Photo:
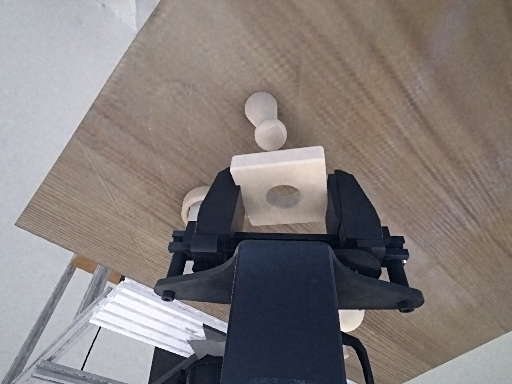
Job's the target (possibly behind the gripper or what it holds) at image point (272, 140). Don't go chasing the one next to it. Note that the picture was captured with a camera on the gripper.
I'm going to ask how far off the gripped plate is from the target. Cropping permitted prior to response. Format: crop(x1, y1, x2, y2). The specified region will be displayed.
crop(190, 70, 370, 250)
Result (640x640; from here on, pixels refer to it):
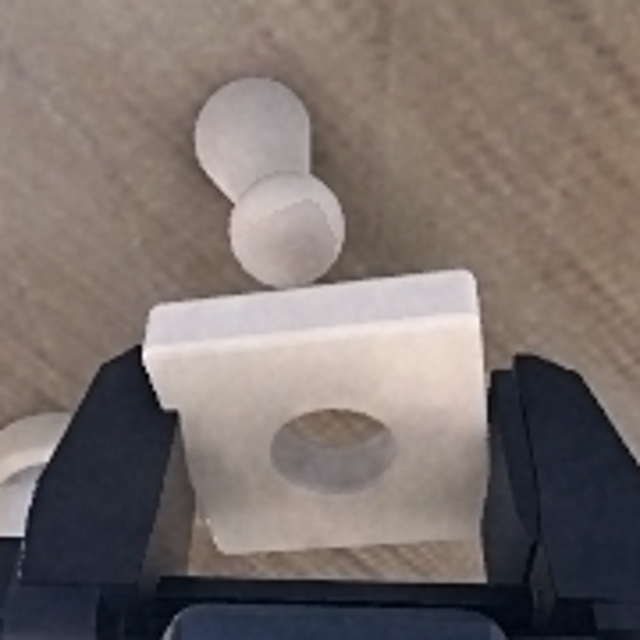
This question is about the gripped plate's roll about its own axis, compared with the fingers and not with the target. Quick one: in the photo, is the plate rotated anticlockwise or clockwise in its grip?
It's rotated anticlockwise in its grip.
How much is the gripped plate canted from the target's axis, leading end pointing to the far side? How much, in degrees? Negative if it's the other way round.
-11
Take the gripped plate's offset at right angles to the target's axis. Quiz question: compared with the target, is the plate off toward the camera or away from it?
Away from it
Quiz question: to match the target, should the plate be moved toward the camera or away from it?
Toward it
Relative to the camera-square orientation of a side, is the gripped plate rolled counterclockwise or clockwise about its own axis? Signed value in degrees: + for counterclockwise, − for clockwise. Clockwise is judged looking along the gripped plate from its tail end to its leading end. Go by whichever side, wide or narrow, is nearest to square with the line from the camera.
9
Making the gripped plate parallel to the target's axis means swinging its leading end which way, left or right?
left
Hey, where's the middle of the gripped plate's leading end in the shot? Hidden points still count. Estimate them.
(332, 401)
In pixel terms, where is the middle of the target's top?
(294, 252)
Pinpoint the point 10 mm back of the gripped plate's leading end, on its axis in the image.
(331, 453)
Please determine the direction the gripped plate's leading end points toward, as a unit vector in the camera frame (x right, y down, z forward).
[0.07, -0.74, 0.66]
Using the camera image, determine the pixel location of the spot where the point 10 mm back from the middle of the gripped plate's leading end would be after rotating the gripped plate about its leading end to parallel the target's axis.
(344, 439)
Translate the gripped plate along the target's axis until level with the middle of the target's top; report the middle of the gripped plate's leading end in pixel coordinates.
(298, 303)
